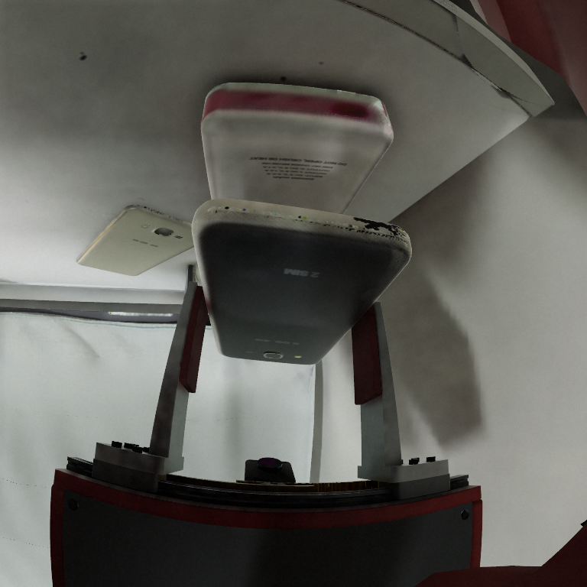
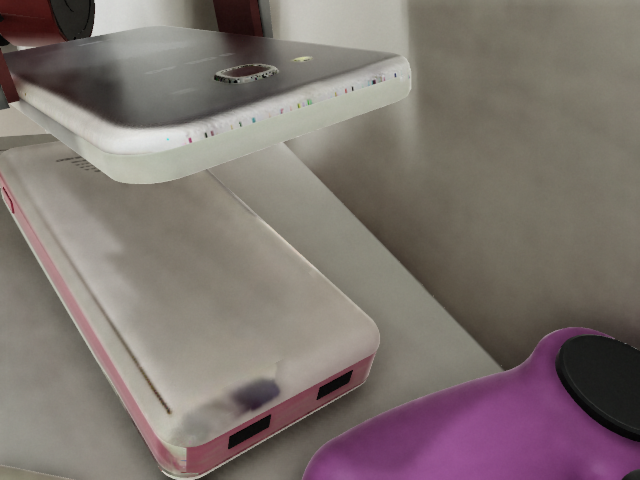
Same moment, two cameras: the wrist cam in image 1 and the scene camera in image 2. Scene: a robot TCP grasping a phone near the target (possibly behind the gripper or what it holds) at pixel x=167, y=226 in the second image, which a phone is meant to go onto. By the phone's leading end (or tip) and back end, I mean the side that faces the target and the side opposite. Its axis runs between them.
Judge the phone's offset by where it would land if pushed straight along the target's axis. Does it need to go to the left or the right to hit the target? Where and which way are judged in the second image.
right
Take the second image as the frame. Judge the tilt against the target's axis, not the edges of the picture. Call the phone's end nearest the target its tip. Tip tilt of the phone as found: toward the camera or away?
As found, the tip is tilted 9.8° toward the camera.
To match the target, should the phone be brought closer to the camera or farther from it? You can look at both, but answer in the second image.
Closer
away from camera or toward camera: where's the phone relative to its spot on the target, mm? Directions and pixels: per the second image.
away from camera, 2 mm
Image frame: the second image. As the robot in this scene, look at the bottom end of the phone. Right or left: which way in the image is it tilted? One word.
right
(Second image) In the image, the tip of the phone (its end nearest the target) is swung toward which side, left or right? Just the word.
right
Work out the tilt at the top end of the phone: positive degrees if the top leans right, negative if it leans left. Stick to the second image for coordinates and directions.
-13.3°
